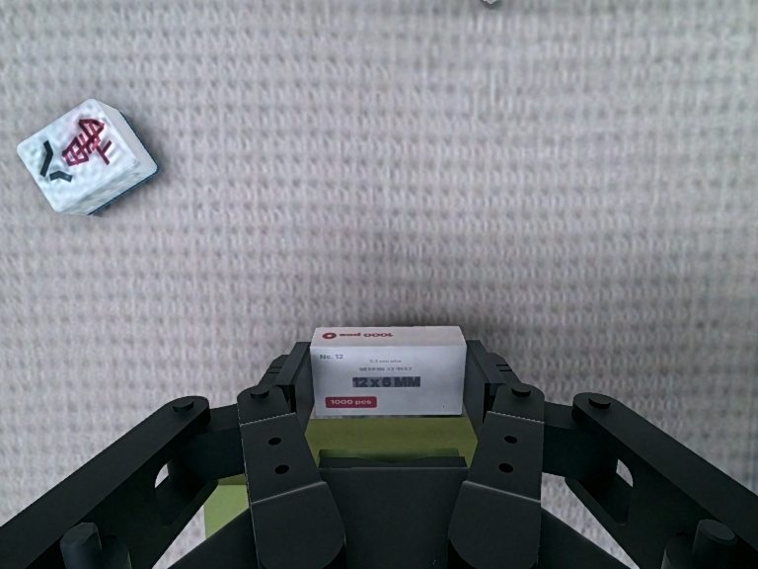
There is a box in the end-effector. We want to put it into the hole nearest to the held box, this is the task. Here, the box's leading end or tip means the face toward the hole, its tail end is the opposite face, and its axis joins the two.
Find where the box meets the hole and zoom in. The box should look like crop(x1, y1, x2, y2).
crop(270, 270, 540, 540)
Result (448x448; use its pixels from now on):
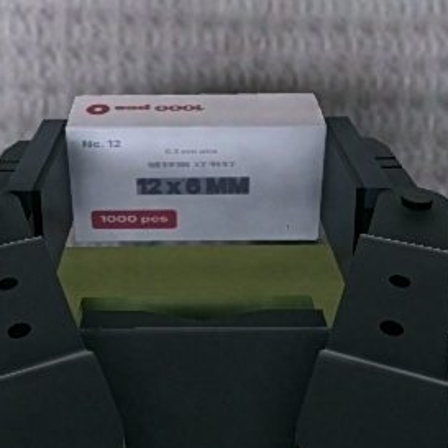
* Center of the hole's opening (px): (196, 316)
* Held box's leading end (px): (195, 220)
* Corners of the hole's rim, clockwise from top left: (82, 297), (310, 295), (326, 339), (68, 341)
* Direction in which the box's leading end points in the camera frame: [0.01, 0.93, 0.37]
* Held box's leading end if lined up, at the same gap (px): (195, 211)
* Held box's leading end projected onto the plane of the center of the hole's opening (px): (197, 328)
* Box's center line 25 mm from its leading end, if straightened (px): (194, 117)

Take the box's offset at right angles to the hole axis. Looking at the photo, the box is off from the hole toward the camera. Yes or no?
Yes

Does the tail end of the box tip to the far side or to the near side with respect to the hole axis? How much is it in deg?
Near side, 15°

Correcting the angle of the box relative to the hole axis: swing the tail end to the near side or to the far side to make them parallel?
Far side
